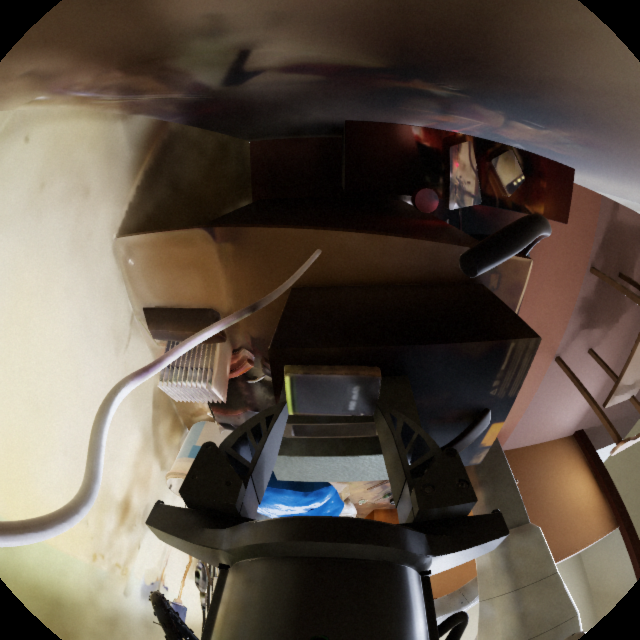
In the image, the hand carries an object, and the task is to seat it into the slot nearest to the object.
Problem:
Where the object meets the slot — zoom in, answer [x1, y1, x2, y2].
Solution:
[240, 310, 400, 470]
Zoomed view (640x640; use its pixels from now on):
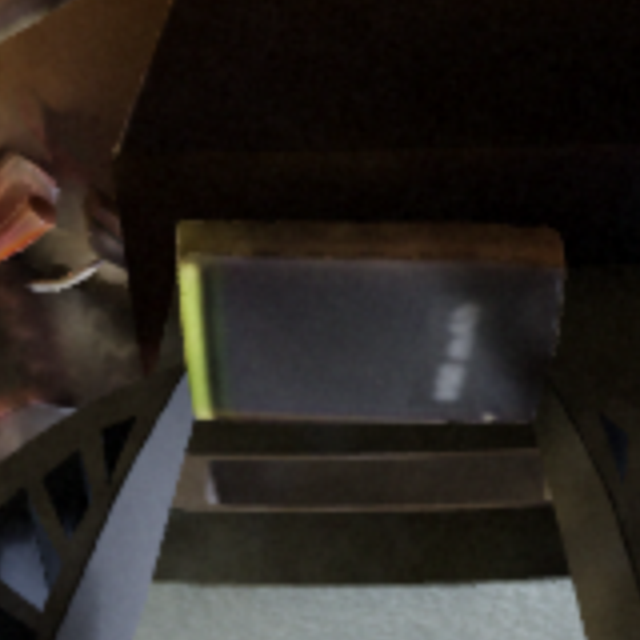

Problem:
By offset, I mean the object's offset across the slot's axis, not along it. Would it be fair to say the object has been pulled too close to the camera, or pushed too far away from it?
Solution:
pulled

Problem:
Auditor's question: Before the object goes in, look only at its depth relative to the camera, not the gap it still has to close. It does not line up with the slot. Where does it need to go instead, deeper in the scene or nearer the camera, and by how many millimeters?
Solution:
Deeper in the scene, 2 mm

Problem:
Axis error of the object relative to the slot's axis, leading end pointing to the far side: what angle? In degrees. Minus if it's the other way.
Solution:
+1
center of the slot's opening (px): (377, 482)
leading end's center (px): (369, 414)
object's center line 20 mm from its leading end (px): (365, 328)
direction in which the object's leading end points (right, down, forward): [0.06, 0.86, 0.51]
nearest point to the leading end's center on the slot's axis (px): (371, 405)
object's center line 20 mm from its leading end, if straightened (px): (362, 327)
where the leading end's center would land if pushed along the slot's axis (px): (376, 490)
